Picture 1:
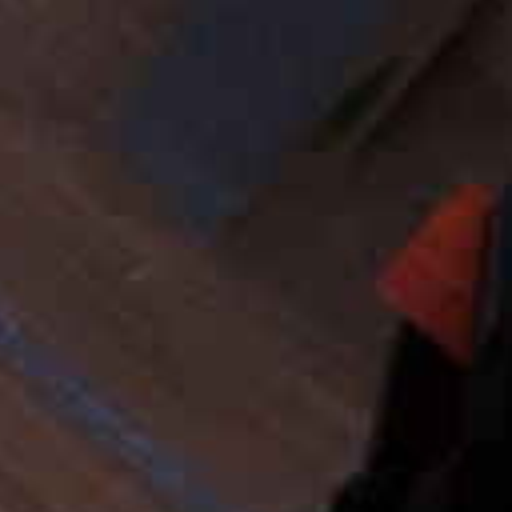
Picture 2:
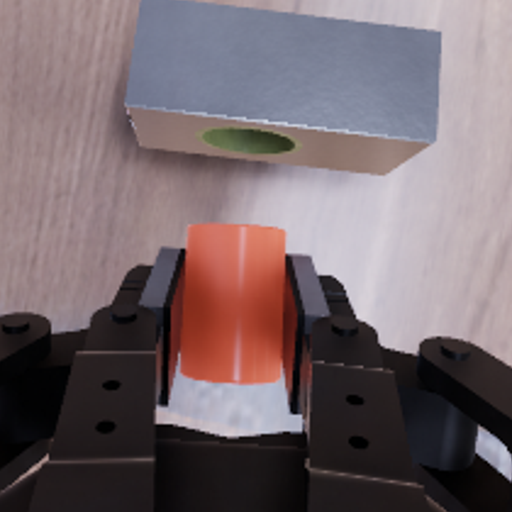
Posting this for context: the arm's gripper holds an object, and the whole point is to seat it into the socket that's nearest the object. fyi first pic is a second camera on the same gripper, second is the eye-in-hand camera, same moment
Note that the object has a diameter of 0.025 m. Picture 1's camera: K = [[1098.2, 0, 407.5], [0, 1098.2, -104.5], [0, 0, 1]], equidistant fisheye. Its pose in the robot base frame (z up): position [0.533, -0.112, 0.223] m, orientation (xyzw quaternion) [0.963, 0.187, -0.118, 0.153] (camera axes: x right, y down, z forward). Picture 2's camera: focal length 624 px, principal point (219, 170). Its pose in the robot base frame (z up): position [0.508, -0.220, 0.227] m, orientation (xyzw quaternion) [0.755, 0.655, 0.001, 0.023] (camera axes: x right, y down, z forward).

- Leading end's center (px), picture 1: (424, 234)
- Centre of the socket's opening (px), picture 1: (360, 103)
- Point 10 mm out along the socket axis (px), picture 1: (397, 141)
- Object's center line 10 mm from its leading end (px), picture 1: (469, 273)
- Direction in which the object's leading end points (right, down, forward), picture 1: [-0.74, -0.60, 0.31]
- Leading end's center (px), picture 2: (236, 228)
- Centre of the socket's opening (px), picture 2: (248, 141)
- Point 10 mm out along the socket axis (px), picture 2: (244, 176)
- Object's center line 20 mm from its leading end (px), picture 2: (233, 309)
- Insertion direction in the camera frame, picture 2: [0.11, -0.97, 0.21]
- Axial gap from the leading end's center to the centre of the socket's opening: 26.5 mm
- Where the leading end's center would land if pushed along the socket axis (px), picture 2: (247, 128)
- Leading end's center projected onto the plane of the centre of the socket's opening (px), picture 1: (318, 126)

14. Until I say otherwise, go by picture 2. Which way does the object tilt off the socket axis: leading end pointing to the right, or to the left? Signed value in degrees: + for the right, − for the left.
-4

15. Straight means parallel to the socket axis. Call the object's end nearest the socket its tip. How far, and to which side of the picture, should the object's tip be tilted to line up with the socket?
4° to the right

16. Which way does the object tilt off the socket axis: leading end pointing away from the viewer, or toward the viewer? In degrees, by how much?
Toward, 1 degree

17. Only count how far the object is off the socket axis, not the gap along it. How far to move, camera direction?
13.7 mm away from the camera.

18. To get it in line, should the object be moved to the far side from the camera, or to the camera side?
To the far side from the camera, 13.7 mm.

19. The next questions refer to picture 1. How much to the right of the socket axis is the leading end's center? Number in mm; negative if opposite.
-8.3

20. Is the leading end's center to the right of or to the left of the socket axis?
Left

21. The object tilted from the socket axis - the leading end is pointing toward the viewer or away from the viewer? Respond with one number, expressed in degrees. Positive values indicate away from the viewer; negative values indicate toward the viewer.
1
